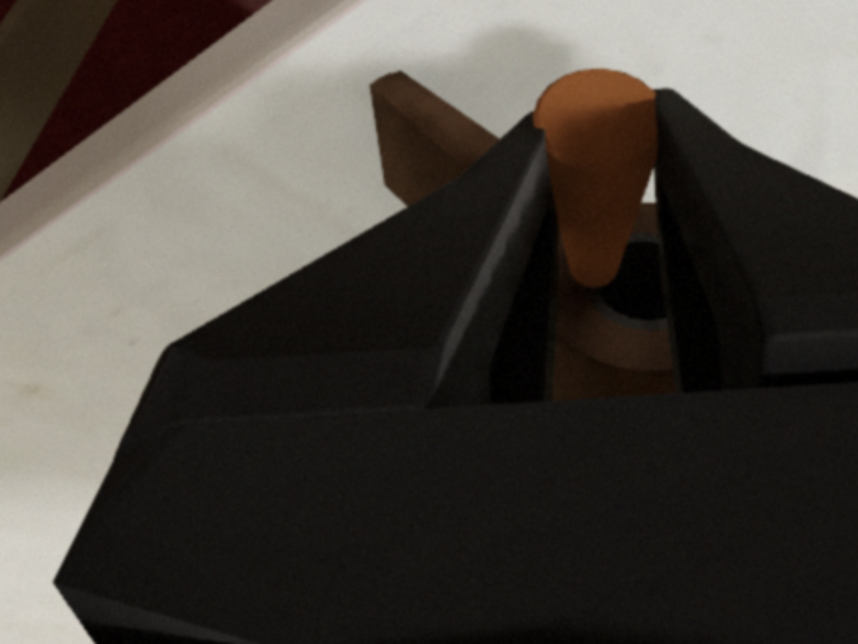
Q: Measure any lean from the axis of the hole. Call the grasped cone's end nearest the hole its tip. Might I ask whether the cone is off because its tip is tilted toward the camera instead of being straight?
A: No
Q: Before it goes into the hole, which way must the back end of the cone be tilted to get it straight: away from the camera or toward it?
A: The back end must be tilted 11.4° away from the camera.
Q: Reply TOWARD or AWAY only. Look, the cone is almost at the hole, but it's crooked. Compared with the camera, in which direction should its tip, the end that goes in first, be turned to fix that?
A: TOWARD
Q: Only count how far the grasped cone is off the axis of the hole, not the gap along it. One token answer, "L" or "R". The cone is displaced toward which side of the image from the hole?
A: L
